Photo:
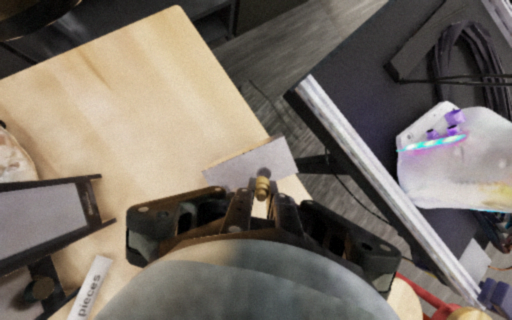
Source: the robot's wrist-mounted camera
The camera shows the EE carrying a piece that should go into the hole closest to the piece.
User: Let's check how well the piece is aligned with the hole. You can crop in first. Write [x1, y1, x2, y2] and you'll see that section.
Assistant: [210, 140, 310, 240]
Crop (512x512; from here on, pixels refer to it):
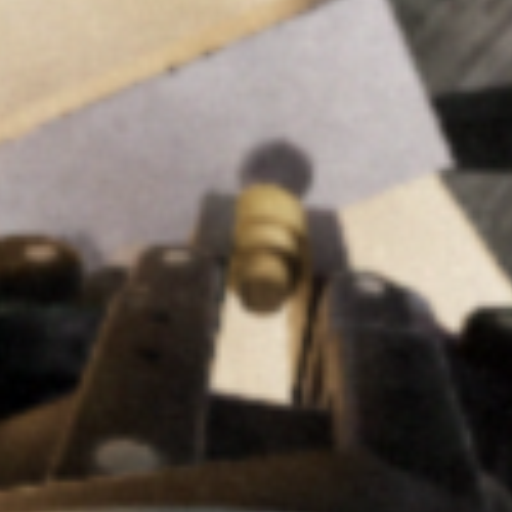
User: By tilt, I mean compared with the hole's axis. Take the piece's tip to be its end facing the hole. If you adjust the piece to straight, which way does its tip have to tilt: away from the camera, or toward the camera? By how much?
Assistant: Away from the camera, 5 degrees
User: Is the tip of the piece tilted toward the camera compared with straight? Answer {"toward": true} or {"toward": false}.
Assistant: {"toward": true}
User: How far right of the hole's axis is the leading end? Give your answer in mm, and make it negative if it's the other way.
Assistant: -3
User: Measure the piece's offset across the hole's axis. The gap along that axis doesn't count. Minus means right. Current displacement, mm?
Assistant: 3 mm
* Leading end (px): (264, 220)
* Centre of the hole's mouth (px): (275, 175)
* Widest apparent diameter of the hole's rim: 76 px
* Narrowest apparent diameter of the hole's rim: 71 px
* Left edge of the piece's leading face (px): (223, 221)
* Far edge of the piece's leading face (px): (265, 255)
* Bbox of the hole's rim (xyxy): [237, 139, 313, 210]
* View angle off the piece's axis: 31 degrees
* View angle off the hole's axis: 23 degrees
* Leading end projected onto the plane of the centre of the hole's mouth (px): (263, 177)
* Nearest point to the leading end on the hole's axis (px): (277, 218)
